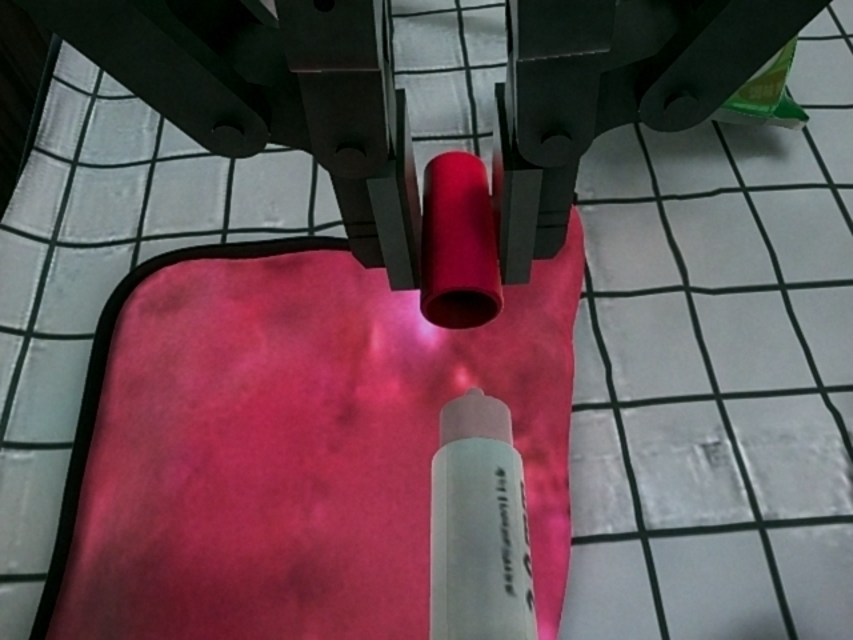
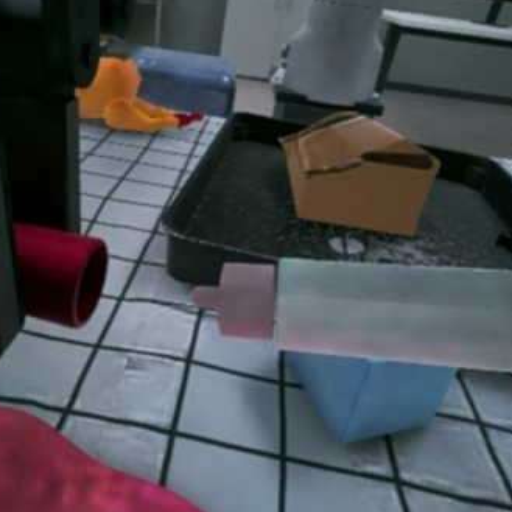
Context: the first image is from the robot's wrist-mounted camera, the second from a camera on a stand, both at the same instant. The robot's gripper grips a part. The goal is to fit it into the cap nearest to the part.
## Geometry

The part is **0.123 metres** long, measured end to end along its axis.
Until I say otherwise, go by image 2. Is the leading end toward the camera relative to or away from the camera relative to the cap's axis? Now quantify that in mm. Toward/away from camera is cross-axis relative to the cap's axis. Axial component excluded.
Away, 1 mm

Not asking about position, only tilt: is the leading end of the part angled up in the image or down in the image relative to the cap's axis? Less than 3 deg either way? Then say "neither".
Down

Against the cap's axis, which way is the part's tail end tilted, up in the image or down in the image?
Up

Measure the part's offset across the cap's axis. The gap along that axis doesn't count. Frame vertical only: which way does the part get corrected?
Toward the bottom

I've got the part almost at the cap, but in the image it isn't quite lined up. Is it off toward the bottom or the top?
top

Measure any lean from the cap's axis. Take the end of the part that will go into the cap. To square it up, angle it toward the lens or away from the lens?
Toward the lens

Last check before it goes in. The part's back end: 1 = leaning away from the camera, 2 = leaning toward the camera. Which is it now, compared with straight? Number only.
2
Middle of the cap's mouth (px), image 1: x=461, y=309
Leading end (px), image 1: x=473, y=388
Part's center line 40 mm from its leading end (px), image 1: x=482, y=609
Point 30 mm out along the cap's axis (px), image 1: x=468, y=455
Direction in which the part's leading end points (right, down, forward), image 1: [0.01, -0.73, 0.68]
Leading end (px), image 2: x=190, y=295
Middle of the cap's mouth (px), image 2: x=92, y=283
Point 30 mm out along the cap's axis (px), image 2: x=257, y=321
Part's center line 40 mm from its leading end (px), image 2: x=437, y=314
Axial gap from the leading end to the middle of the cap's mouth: 18 mm
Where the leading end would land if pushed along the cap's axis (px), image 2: x=96, y=274
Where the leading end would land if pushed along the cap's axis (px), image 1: x=469, y=306

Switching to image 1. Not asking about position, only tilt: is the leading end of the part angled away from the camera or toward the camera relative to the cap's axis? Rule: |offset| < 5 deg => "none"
Away

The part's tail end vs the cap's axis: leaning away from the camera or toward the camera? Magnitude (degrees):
Toward, 11.6 deg
